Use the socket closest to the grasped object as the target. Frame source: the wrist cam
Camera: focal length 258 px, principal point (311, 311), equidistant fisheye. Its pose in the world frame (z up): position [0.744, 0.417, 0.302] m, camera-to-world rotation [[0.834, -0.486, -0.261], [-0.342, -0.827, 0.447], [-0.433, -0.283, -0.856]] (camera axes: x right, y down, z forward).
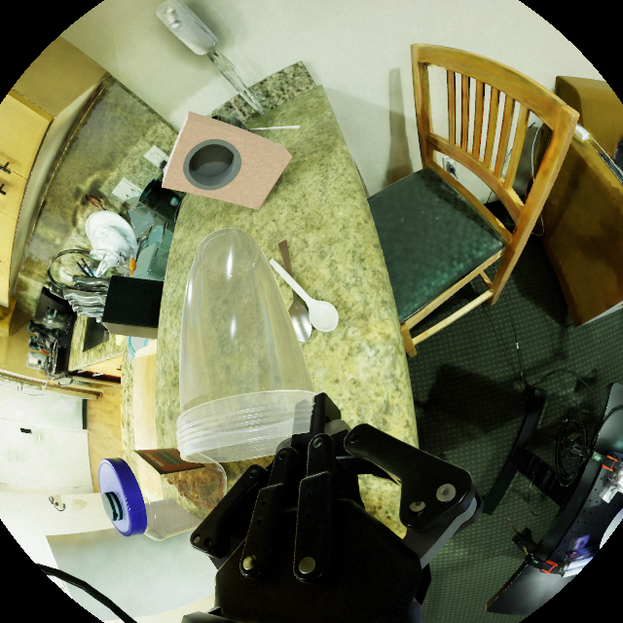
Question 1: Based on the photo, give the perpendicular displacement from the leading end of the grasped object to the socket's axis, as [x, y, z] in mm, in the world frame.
[-2.7, 0.0, -3.0]

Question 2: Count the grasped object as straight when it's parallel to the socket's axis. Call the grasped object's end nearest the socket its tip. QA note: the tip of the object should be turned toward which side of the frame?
Left

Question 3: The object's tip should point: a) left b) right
a

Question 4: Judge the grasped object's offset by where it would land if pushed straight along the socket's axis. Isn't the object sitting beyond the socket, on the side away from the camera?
No

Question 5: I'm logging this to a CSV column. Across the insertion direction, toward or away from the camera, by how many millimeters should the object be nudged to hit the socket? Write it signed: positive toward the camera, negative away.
-4

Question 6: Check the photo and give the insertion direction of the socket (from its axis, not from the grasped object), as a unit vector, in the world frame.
[0.00, 1.00, 0.00]

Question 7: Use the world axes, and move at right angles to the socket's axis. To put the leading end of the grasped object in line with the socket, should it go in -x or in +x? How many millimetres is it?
3 mm -x

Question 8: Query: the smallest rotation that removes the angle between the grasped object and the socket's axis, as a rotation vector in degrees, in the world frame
[7, 0, 1]

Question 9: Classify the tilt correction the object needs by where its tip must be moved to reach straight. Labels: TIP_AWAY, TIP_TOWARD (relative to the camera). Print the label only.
TIP_TOWARD

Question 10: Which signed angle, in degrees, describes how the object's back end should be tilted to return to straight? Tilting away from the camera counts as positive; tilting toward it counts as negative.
+6°

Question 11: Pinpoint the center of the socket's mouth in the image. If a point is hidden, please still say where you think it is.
(212, 165)

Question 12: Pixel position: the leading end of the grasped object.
(228, 253)

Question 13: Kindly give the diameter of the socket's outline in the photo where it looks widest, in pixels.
48

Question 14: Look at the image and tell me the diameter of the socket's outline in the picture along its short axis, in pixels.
40

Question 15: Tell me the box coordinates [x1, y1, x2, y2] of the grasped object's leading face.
[197, 227, 258, 275]

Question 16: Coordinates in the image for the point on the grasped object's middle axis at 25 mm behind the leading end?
(229, 269)

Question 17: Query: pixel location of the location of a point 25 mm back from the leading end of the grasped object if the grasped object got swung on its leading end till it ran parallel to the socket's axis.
(231, 271)

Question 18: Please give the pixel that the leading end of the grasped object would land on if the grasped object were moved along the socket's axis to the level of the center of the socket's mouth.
(212, 163)
